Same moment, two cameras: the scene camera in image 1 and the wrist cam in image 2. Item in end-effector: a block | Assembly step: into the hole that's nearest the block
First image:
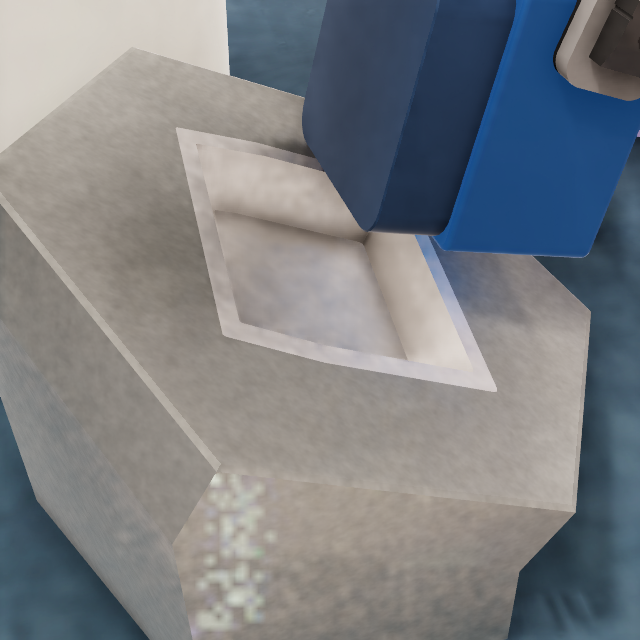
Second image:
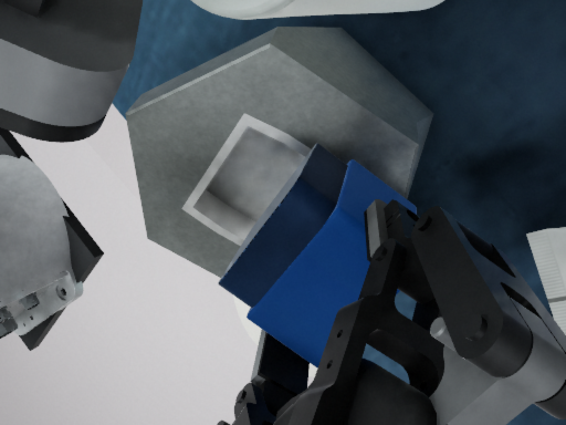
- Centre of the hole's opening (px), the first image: x=329, y=250
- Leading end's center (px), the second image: x=329, y=218
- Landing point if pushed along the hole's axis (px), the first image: x=410, y=227
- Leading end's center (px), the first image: x=432, y=191

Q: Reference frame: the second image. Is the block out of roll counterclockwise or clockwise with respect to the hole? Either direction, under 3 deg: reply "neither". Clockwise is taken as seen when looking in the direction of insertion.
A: neither
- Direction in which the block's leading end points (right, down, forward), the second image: [0.21, -0.40, 0.89]
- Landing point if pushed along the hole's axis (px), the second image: x=331, y=204
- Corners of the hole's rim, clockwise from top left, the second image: x=250, y=122, x=349, y=185, x=279, y=260, x=190, y=210

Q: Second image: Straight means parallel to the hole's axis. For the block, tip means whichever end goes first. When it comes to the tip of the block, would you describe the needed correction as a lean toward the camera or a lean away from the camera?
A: Toward

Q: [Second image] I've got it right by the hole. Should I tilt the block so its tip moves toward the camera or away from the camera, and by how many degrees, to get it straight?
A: Tip toward the camera, 14°
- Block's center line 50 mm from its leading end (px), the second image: x=314, y=268

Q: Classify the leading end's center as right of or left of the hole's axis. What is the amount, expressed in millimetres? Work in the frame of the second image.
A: Right, 33.7 mm

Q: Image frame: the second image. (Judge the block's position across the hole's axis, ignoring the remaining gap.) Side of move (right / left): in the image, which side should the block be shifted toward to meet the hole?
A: Left
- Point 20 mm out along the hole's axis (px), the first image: x=368, y=185
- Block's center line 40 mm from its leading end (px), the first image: x=479, y=40
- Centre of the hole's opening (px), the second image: x=266, y=198
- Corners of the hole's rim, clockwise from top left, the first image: x=194, y=137, x=394, y=190, x=474, y=372, x=241, y=330

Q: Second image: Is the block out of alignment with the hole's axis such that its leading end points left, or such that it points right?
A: Right

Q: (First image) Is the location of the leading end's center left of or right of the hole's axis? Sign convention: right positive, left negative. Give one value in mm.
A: 13.9

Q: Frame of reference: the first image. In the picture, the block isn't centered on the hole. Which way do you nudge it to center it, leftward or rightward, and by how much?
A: Leftward, 13.9 mm

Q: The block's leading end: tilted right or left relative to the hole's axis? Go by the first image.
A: Right

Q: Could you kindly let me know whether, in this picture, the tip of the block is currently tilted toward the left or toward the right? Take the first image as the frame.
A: The tip is tilted toward the right.
